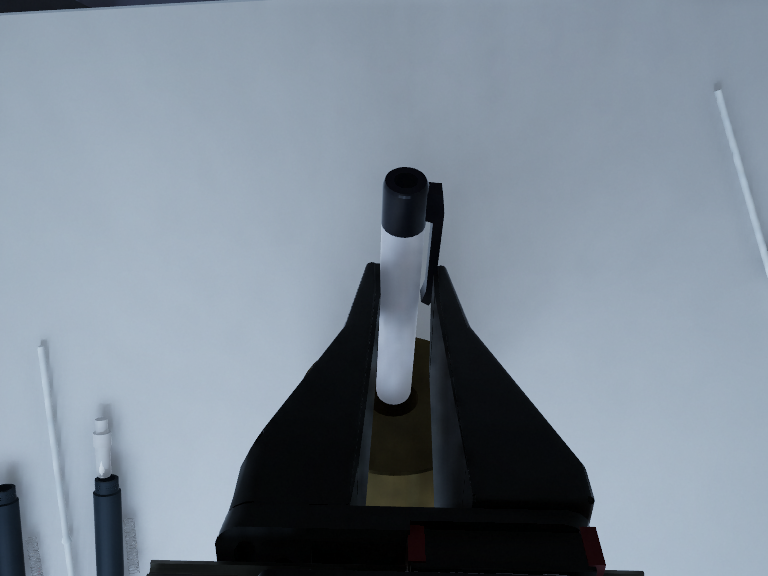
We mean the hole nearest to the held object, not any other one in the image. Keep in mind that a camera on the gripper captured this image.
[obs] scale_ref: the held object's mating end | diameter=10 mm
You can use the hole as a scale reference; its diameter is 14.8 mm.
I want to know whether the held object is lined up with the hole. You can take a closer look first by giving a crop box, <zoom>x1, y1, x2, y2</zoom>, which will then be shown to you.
<zoom>310, 260, 490, 440</zoom>
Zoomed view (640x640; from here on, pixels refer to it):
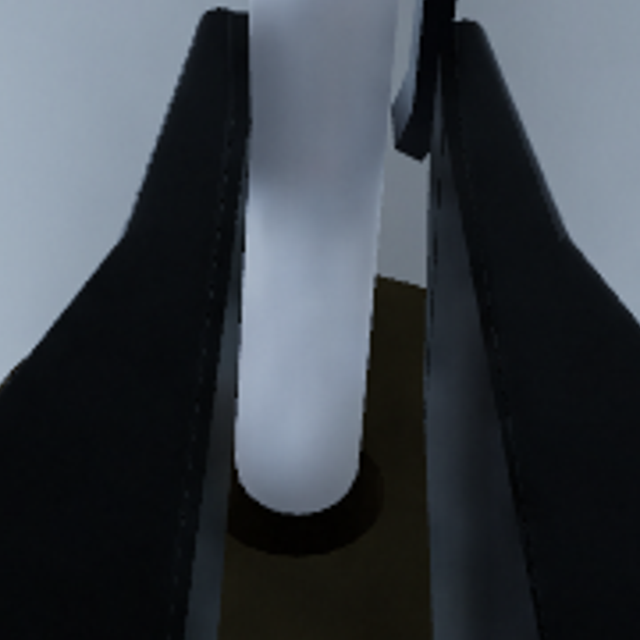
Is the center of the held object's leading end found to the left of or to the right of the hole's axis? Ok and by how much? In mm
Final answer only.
0 mm
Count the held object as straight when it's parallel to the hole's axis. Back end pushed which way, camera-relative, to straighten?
Away from the camera.
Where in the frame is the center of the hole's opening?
[294, 488]
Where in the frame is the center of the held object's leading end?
[296, 464]
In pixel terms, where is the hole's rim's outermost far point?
[297, 423]
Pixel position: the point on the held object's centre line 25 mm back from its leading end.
[309, 270]
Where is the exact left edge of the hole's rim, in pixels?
[203, 484]
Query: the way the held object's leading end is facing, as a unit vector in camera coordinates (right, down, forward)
[-0.03, 0.67, 0.74]
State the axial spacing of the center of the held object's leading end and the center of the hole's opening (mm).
3
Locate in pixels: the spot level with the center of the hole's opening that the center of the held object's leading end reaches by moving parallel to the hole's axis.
[295, 490]
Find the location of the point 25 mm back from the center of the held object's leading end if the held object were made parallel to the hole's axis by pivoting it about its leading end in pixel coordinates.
[307, 234]
